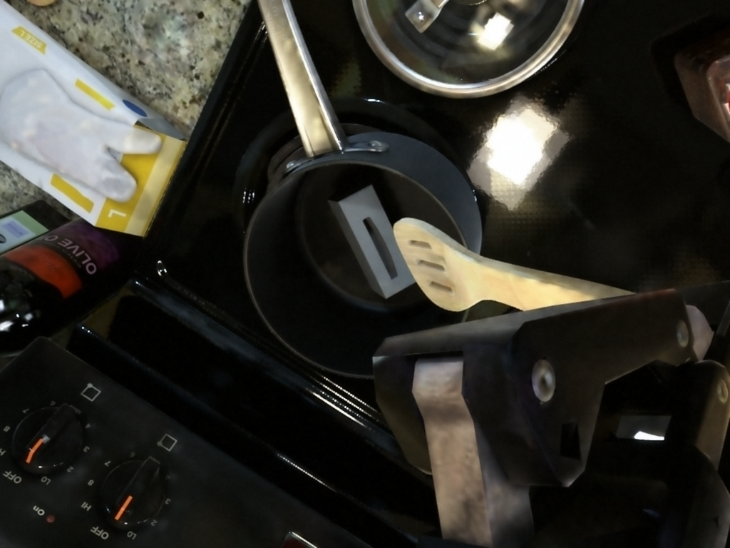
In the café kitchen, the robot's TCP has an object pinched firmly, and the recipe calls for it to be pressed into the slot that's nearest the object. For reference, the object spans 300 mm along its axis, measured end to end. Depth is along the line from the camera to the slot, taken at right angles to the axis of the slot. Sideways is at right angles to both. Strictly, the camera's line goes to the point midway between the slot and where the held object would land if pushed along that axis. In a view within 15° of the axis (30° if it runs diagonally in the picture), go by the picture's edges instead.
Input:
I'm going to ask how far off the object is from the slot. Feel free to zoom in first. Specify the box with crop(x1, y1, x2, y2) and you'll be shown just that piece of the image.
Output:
crop(270, 50, 610, 390)
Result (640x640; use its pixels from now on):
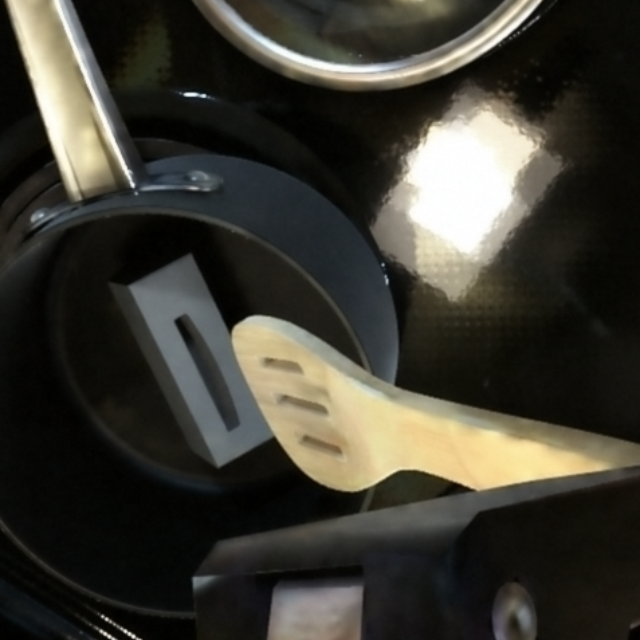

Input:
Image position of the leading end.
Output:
[257, 387]

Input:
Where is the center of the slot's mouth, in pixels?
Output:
[210, 372]

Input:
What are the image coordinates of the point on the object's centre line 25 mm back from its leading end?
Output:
[281, 395]

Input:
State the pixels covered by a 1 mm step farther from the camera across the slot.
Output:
2.2

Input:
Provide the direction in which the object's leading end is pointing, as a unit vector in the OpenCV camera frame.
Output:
[-0.25, -0.13, 0.96]

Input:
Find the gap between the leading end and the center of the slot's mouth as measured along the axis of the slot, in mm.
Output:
101.6

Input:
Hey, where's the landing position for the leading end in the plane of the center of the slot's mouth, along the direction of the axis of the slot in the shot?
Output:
[180, 356]

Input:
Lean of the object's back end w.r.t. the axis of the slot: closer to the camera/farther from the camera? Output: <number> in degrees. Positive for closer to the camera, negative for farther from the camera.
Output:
1

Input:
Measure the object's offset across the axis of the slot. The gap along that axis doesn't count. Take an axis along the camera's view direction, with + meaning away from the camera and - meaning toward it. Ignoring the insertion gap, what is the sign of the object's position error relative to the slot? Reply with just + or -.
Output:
-

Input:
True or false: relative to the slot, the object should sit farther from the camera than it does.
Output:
True

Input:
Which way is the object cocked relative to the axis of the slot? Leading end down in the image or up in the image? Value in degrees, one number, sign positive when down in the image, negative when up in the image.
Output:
1
